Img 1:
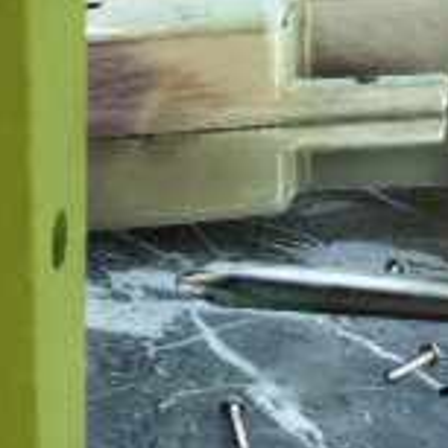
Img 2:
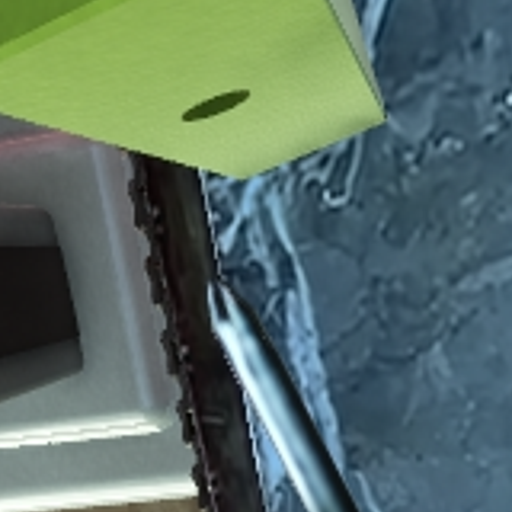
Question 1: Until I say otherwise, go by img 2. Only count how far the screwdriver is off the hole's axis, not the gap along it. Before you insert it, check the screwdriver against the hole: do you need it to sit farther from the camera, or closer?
Closer
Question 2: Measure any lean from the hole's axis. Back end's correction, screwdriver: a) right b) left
b
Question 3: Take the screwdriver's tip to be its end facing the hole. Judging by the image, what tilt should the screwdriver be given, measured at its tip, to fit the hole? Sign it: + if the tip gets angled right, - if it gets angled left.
7°
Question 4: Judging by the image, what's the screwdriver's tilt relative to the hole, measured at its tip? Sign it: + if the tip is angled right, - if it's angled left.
-7°
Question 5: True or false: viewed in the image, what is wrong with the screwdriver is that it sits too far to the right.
False
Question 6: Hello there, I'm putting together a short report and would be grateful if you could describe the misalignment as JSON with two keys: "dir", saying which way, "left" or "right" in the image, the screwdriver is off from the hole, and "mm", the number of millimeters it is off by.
{"dir": "left", "mm": 7.1}
